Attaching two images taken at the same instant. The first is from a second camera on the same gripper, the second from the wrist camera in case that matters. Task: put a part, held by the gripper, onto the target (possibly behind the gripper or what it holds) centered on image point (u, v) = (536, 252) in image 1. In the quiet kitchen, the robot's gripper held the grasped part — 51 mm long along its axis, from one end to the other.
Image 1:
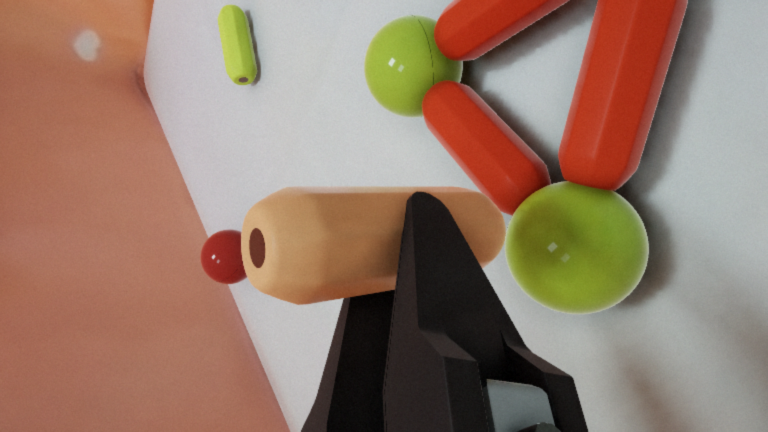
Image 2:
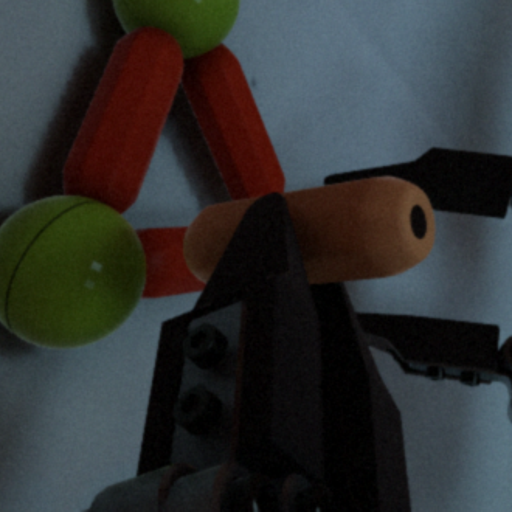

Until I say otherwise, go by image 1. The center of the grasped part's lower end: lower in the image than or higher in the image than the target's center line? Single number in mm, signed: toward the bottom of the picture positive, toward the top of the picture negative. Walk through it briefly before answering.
Leading end at [482, 229], target at [536, 252]
Gap along the axis ≈ 18.5 mm
Pushed straight on, it lands at [531, 225]
Its miss has a component of 27.3 px toward the top of the picture
Scale that way ≈ 4.2 px/mm
Offset = 27.3 / 4.2 = 6.5 mm
Answer: -6.5

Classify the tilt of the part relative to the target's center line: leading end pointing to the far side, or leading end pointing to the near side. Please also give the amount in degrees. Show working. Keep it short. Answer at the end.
Leading end at [482, 229]
50 mm back along its center line: [260, 248]
If it were straight, that would be at [267, 246]
The difference has a component of 8.3 px to the far side
At about 3.08 px/mm, that's 8.3 / 3.08 = 2.7 mm
Its back end leans asin(2.7 / 50) = 3° that way, so its leading end points to the near side
Answer: near side, 3°

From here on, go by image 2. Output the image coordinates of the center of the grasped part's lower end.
[203, 249]

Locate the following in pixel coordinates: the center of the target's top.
[120, 269]

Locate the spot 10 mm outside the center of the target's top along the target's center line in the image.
[154, 267]

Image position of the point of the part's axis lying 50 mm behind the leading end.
[416, 222]

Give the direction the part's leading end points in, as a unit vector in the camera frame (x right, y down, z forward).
[-0.84, 0.13, 0.54]

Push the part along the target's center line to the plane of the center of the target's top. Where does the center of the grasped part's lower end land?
[140, 253]

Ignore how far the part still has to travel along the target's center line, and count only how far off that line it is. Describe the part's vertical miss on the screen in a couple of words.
Too far up

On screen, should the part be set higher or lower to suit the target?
lower
